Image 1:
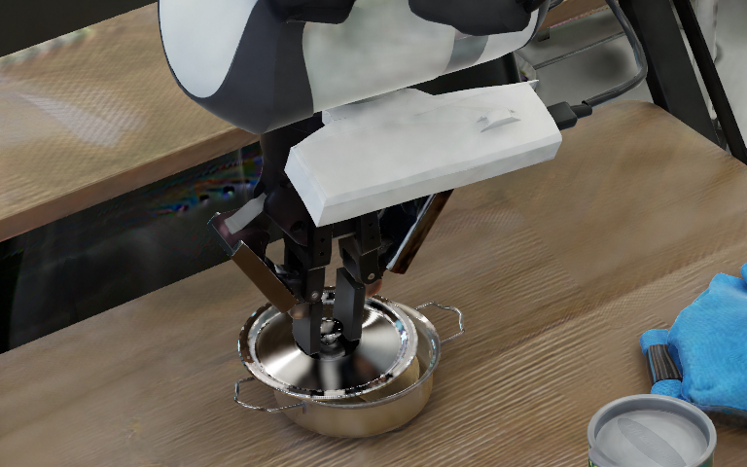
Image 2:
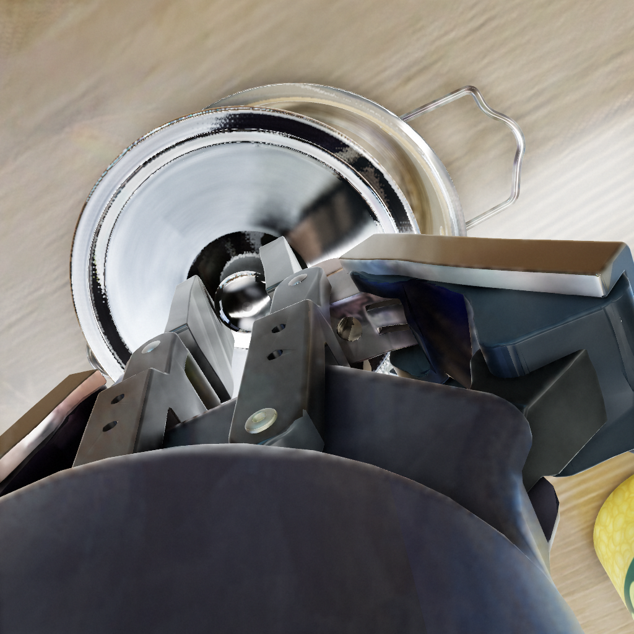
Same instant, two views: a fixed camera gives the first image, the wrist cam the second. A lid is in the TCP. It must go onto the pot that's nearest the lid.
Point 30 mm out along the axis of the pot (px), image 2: [295, 299]
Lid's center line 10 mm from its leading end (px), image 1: [327, 331]
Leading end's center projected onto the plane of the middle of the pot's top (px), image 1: [328, 355]
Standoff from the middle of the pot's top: 6.7 mm
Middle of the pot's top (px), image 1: [351, 348]
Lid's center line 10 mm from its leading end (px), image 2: [248, 300]

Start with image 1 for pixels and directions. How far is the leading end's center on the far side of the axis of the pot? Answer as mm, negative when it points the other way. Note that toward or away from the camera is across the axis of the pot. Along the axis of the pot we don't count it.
-5.2

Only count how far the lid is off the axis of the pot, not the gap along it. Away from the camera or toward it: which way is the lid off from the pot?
toward
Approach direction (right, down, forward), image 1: [0.03, 0.82, 0.58]
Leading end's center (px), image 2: [250, 287]

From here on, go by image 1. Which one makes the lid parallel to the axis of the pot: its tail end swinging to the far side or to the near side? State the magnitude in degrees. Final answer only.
Far side, 1 deg
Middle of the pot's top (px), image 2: [296, 263]
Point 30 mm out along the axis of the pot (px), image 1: [349, 304]

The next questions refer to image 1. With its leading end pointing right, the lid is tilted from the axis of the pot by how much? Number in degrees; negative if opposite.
-1
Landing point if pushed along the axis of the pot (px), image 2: [252, 279]
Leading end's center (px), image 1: [328, 345]
